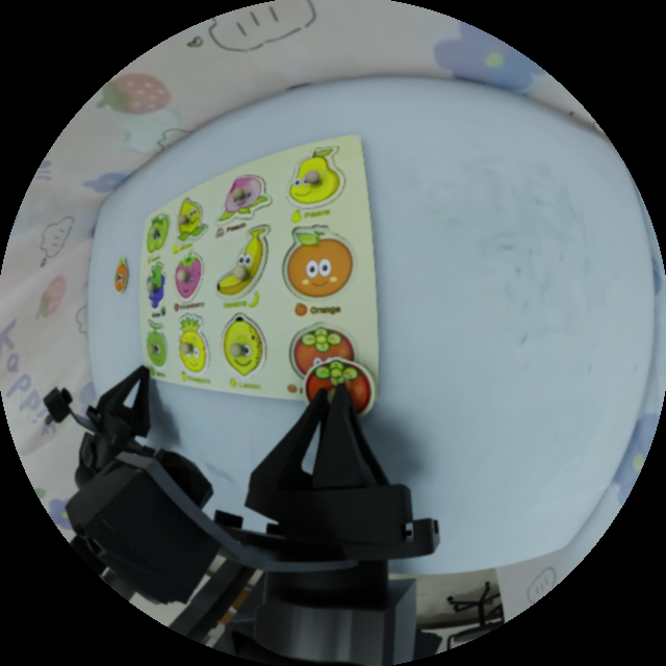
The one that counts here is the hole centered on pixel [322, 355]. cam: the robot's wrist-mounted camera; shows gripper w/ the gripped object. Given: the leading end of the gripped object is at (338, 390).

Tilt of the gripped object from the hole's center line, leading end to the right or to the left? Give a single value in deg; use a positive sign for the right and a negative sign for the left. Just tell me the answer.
4
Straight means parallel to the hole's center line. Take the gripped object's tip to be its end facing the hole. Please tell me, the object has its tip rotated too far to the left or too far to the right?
Too far to the right.
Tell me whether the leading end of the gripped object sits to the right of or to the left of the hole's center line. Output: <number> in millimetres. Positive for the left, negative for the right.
-14.0
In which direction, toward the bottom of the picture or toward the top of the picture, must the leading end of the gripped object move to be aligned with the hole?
up
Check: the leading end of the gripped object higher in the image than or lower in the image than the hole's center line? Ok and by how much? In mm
22.9 mm lower
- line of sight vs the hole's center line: 20°
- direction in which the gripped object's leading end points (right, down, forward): [0.33, 0.03, 0.94]
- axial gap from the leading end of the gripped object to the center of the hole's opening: 8.0 mm
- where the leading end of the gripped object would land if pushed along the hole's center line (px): (341, 386)
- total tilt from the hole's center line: 8°
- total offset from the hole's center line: 26.8 mm
